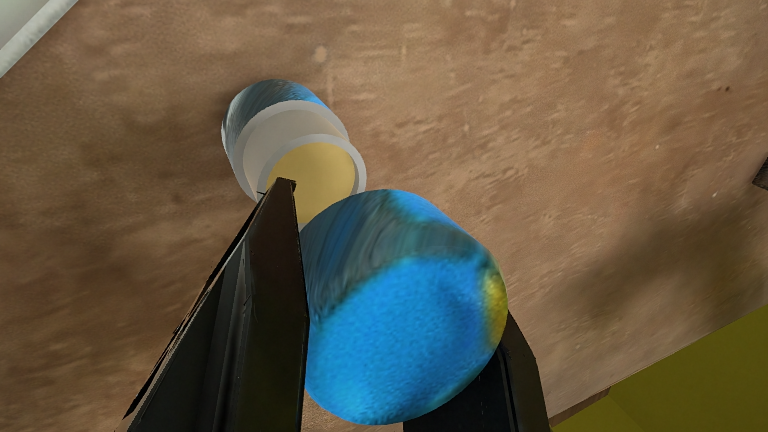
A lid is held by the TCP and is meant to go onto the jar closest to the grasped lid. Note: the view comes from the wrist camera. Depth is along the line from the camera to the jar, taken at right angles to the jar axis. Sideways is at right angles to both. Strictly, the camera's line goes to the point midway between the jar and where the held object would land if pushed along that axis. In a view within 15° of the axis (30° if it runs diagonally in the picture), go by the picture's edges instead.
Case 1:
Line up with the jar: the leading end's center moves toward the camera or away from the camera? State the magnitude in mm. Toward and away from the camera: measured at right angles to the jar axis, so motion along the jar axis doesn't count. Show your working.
Leading end at [371, 275], jar at [314, 187]
Gap along the axis ≈ 34.5 mm
Pushed straight on, it lands at [312, 187]
Its miss has a component of 1.5 px toward the camera
Scale that way ≈ 3.57 px/mm
Offset = 1.5 / 3.57 = 0.4 mm
So: away, 0.4 mm
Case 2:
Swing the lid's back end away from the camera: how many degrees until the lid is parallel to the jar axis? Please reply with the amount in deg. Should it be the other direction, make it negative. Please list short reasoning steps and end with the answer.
If it were straight, the lid would be seen about 46° from end-on
It's seen about 38° from end-on
Its back end leans 46 - 38 = 8° toward the camera, so its leading end points away from the camera
So: +8
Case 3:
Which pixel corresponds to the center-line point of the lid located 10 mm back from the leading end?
[392, 307]
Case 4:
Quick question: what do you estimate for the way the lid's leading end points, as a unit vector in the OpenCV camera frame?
[-0.37, -0.40, 0.84]
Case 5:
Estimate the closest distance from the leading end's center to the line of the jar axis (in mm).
0.6 mm
